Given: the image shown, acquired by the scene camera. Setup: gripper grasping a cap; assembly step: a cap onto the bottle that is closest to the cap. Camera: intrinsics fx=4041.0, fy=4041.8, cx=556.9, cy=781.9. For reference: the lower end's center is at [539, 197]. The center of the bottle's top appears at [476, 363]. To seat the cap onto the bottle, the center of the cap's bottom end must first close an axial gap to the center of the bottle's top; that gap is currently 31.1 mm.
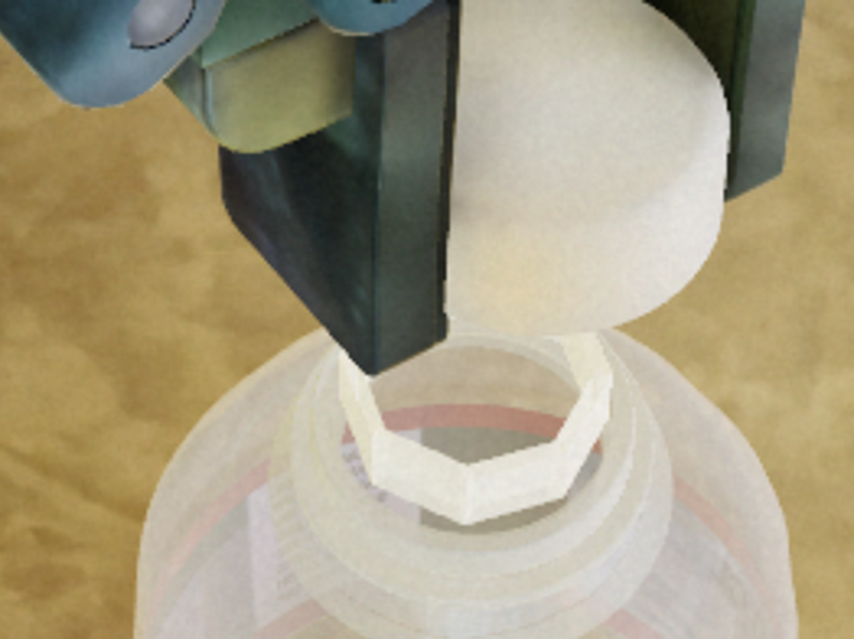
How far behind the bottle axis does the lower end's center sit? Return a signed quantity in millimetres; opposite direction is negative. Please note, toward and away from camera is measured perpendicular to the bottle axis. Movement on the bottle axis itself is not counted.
-4.4
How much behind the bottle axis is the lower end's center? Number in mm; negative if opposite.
-4.4
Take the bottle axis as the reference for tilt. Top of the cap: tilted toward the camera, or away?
Away
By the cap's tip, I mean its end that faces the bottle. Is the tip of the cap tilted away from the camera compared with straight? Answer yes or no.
no
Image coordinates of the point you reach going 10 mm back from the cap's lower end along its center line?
[545, 107]
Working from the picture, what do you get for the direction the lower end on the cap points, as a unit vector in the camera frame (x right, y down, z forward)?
[-0.05, 0.56, 0.83]
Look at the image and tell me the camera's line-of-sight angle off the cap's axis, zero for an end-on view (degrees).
42
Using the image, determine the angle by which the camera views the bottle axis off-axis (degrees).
32
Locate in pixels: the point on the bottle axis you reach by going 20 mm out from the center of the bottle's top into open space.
[480, 228]
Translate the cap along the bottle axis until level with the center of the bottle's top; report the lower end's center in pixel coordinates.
[527, 410]
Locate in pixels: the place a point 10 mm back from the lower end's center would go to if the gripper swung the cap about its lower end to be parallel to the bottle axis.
[544, 120]
